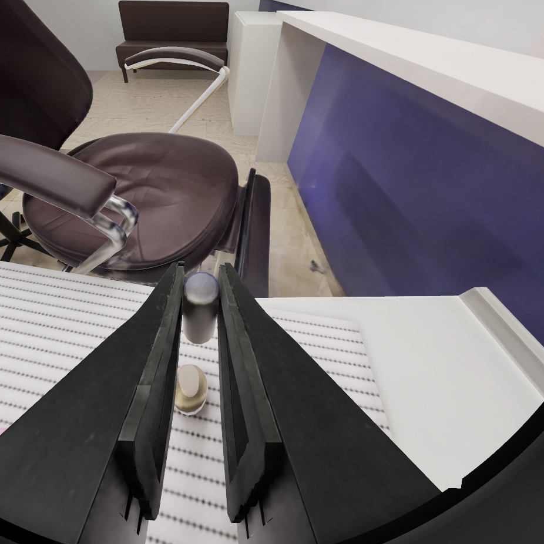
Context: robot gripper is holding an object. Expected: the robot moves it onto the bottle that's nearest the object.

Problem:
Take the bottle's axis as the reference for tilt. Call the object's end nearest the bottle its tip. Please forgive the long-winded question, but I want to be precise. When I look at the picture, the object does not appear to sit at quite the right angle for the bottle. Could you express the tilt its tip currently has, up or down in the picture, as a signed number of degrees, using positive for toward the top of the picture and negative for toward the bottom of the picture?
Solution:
-3.6°
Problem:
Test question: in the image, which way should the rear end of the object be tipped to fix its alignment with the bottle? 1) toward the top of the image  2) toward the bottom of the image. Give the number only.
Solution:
2
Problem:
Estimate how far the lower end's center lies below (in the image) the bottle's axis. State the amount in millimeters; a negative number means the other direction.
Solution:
-13.4
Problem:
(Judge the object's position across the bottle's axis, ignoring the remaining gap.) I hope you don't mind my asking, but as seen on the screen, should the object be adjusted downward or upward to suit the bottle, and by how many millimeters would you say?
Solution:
Downward, 13.4 mm
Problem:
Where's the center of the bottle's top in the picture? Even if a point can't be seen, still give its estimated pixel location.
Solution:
(188, 377)
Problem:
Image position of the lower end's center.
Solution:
(198, 327)
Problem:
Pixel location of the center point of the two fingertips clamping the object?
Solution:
(201, 273)
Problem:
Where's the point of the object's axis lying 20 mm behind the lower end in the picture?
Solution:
(200, 308)
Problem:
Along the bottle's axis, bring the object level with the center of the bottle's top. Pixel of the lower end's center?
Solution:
(198, 350)
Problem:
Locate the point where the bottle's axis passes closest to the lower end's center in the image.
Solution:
(185, 360)
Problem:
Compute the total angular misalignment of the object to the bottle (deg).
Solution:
3.8
